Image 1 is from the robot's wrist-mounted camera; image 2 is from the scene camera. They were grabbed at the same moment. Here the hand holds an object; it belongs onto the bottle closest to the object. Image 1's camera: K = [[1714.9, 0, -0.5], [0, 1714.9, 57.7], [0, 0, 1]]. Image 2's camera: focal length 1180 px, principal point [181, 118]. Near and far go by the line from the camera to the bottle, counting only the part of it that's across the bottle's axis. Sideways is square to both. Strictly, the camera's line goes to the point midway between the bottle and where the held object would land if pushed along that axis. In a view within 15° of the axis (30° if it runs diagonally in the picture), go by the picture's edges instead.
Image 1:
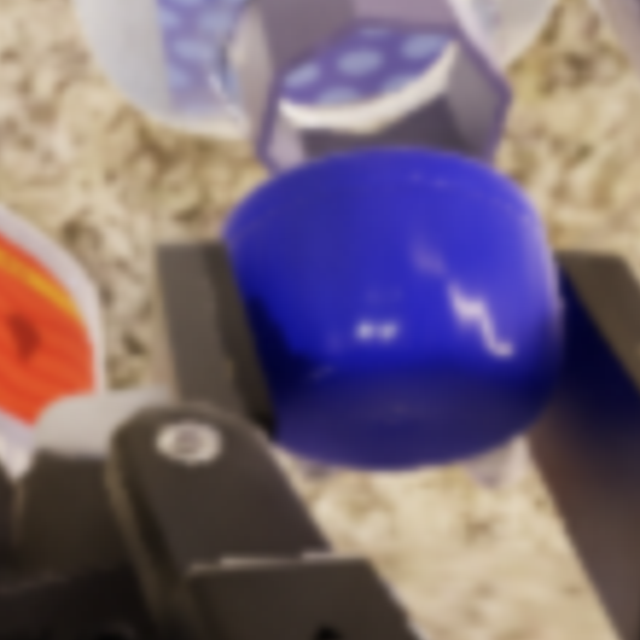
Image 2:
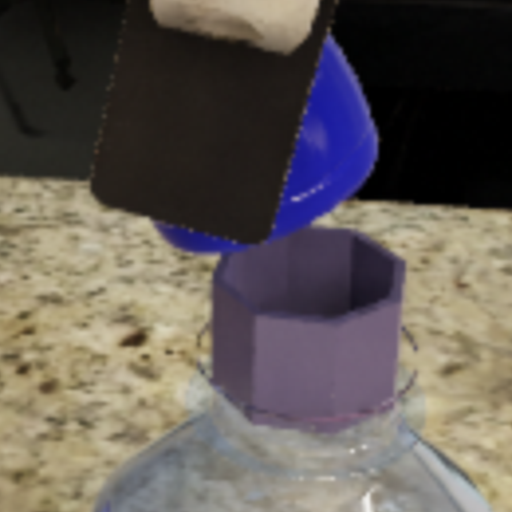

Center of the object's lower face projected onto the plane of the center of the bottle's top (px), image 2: [269, 259]

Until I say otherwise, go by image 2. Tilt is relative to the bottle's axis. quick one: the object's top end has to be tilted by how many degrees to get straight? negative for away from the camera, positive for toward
+3°

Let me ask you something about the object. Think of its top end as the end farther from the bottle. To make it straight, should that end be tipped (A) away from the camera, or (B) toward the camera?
B

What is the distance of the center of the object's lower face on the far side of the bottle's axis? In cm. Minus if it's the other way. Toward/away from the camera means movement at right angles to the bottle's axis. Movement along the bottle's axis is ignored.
0.22
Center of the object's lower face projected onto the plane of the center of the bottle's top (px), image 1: [357, 170]
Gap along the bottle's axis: 1.02 cm

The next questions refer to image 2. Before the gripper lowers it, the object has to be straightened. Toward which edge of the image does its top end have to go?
Right

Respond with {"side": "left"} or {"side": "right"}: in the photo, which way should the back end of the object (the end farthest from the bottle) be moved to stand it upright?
{"side": "right"}
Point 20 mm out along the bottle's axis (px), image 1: [422, 242]
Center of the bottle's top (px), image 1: [383, 126]
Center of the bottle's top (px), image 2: [309, 269]
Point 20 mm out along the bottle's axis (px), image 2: [313, 132]
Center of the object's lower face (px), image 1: [375, 227]
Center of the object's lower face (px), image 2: [270, 192]
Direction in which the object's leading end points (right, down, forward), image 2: [0.41, 0.86, 0.29]
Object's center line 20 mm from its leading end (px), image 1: [396, 416]
